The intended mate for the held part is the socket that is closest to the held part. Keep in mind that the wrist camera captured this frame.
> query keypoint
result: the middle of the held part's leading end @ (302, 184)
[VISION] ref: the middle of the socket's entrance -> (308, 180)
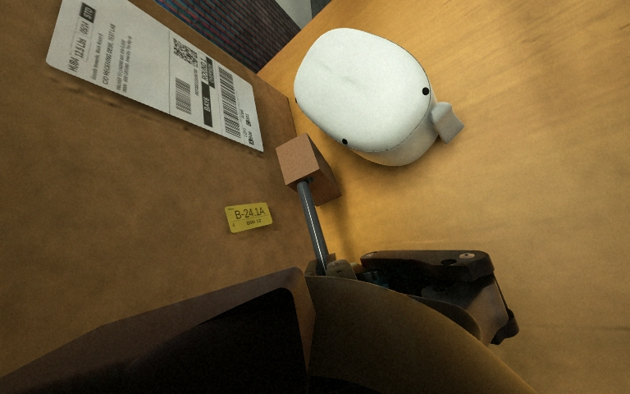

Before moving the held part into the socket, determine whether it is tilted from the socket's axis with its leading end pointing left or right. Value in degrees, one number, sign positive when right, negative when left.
+1

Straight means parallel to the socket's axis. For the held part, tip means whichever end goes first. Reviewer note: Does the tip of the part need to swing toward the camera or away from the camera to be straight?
The tip needs to swing 4° toward the camera.

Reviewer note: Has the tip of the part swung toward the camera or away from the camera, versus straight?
The tip has swung 4° away from the camera.

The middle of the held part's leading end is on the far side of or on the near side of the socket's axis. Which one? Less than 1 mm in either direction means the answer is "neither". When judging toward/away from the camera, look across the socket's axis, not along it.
Near side

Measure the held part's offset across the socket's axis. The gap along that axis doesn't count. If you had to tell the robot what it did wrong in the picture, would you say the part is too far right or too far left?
I'd say it's too far left.

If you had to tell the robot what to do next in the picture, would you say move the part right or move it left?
I'd say move it right.
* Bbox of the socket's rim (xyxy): [302, 177, 313, 184]
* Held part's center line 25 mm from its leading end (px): (308, 207)
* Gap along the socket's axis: 2.7 mm
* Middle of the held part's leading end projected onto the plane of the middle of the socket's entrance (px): (301, 181)
